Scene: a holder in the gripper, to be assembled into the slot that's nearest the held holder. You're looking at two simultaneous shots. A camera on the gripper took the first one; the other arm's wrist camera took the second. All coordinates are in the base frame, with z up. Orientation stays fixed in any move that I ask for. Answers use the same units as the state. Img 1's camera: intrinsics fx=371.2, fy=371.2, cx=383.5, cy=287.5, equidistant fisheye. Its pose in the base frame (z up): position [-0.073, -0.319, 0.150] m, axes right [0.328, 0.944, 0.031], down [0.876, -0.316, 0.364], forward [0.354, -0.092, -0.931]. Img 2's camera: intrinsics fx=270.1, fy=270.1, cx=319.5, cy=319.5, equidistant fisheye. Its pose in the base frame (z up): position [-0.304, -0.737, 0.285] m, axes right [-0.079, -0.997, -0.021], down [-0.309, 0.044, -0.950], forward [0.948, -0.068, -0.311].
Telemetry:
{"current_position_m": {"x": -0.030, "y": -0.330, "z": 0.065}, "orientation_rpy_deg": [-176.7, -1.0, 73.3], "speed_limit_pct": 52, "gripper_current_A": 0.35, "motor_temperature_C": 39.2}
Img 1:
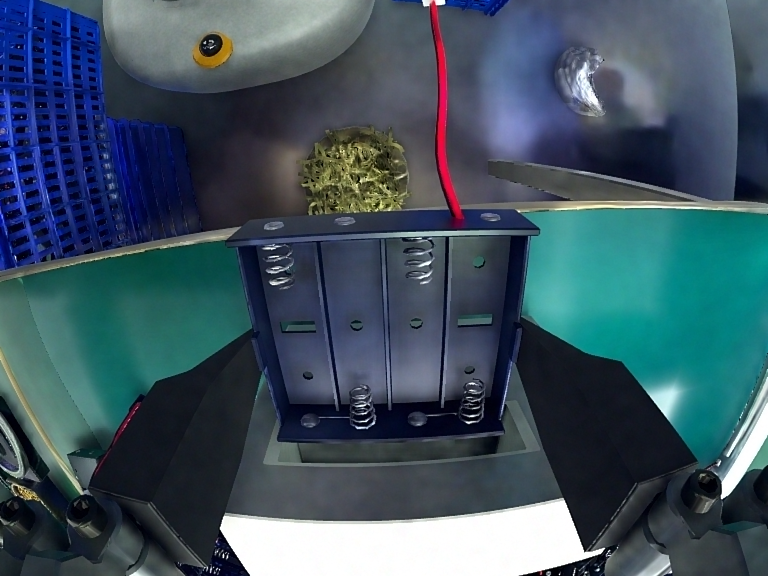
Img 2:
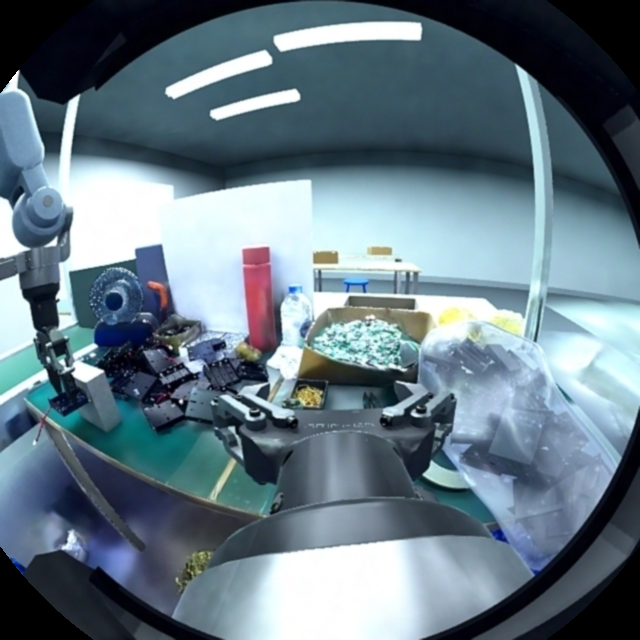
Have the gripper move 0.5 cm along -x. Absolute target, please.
{"x": -0.035, "y": -0.330, "z": 0.065}
